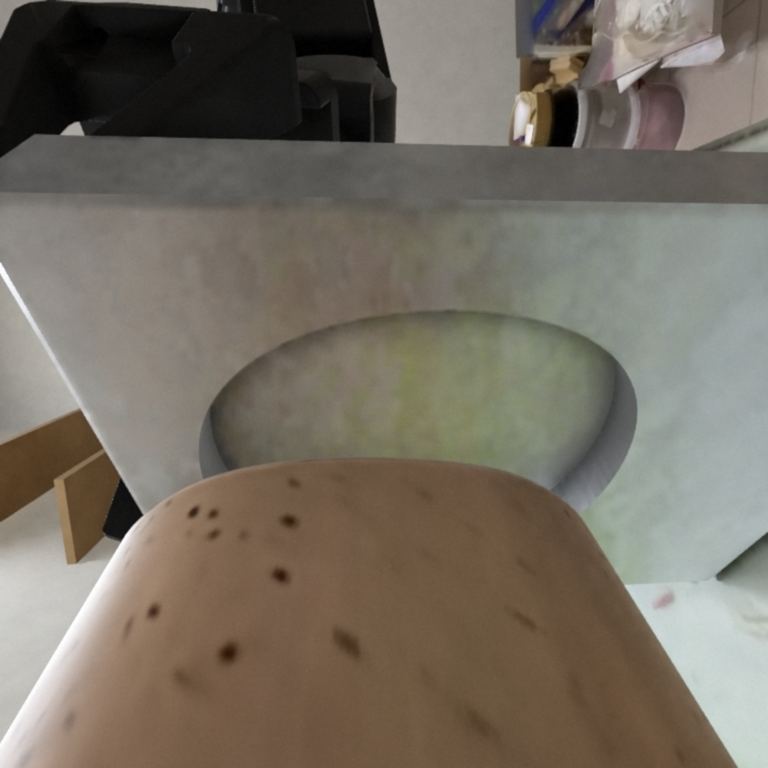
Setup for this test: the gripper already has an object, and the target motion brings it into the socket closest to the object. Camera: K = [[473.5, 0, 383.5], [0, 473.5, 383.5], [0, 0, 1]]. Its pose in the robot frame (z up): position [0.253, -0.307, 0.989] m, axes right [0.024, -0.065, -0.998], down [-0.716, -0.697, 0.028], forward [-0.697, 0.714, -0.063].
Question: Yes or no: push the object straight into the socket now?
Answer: No. Move the object 0.0123 m right. Then push it straight in.

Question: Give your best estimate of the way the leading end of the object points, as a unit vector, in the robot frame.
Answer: [-0.03, 1.00, -0.02]

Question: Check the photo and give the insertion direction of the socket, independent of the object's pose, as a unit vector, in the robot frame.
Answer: [0.00, 1.00, 0.00]

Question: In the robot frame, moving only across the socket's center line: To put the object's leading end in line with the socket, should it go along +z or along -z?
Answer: -z

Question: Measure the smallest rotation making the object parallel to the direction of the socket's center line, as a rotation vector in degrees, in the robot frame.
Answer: [1, 0, -2]
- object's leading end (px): [361, 584]
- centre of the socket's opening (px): [418, 480]
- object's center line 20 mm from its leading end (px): [363, 720]
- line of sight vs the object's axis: 66°
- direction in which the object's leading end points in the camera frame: [-0.05, -0.68, 0.73]
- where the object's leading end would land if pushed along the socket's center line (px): [358, 488]
